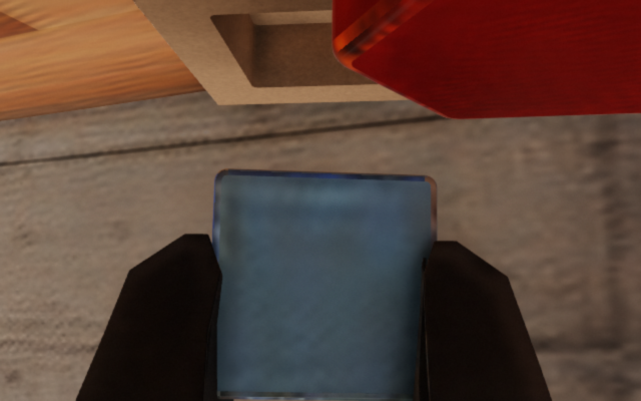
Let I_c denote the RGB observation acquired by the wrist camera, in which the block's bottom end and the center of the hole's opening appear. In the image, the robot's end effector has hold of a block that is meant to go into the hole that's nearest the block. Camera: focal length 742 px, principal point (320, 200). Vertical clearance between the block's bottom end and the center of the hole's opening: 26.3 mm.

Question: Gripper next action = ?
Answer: Turn the block 10° counterclockwise, as seen from its rear end. Move the block 2 mm right and 12 mm to the far side. Then guide it straight in.
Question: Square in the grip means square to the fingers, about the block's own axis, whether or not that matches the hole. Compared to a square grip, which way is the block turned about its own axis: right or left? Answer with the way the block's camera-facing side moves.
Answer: right
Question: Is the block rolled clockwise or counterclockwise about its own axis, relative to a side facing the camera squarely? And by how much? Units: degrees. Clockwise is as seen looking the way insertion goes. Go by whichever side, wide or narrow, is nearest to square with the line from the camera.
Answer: clockwise, 4°
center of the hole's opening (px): (332, 52)
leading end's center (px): (319, 188)
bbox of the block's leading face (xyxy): [214, 166, 438, 205]
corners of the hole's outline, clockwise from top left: (208, 15), (438, 5), (430, 82), (253, 87)
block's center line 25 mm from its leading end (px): (316, 357)
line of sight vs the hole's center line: 69°
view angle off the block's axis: 81°
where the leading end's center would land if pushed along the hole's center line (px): (321, 24)
